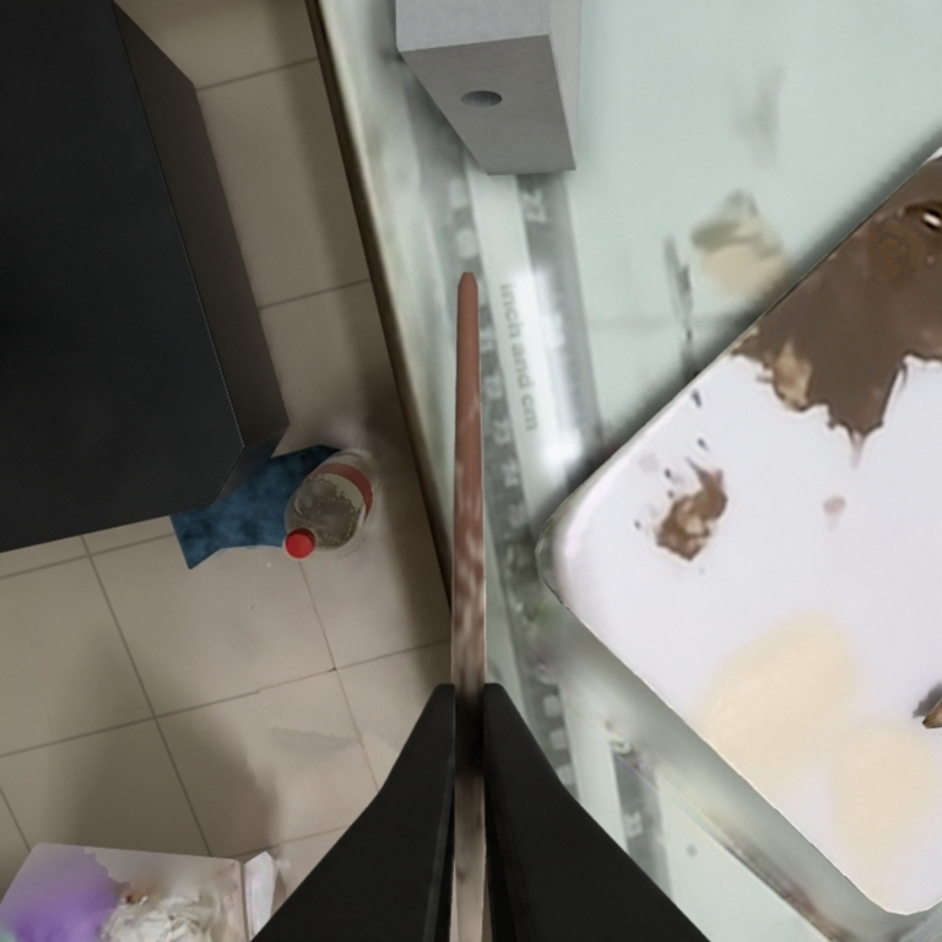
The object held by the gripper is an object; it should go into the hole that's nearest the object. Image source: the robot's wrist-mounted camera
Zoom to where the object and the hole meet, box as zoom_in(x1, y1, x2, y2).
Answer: zoom_in(270, 40, 720, 490)
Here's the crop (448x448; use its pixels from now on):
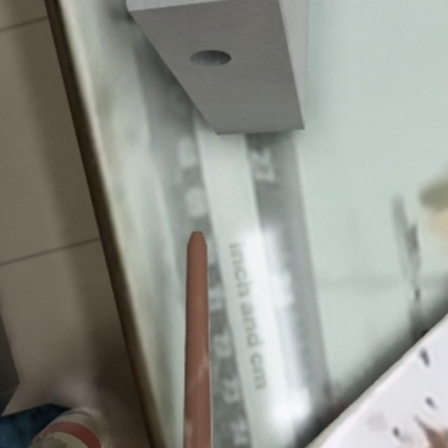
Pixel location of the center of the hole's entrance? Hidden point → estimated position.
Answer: [210, 58]
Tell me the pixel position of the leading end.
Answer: [197, 231]
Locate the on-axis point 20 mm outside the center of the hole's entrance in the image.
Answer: [210, 206]
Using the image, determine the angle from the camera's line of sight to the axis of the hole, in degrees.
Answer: 70
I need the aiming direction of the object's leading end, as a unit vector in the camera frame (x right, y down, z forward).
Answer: [0.00, -0.98, -0.18]
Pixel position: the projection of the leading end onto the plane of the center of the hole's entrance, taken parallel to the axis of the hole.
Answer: [196, 63]
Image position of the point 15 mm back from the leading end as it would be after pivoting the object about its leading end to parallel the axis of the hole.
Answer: [197, 331]
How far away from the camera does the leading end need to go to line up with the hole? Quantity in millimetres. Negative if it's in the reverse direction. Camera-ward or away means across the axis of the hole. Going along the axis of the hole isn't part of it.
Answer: -2
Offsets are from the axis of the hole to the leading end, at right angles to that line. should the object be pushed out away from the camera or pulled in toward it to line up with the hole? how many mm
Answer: pulled in toward the camera, 2 mm
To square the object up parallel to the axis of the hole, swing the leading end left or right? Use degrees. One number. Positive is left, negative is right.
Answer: 0
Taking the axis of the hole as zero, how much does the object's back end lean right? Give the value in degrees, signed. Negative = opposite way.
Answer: 0
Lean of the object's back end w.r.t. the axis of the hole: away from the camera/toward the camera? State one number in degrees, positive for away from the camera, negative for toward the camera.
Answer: -1
